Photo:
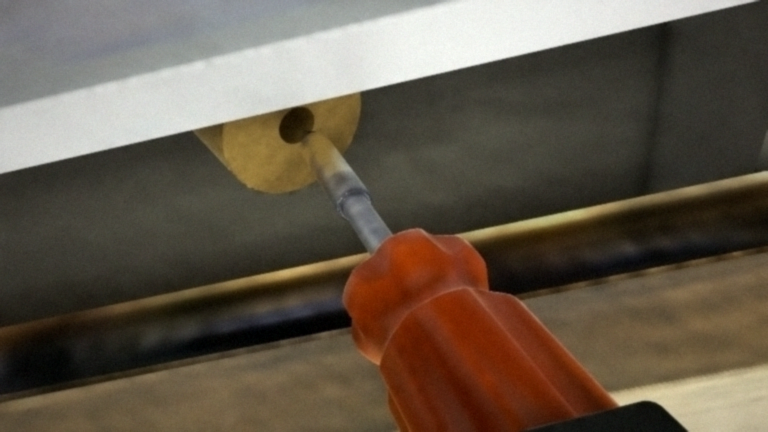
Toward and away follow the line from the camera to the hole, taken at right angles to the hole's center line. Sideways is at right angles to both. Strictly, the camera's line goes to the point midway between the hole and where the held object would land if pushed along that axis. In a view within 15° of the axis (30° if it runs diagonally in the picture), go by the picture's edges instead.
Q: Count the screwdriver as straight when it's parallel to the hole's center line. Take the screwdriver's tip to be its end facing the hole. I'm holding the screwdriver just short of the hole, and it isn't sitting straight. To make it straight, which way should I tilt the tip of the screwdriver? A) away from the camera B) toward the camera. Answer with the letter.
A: B
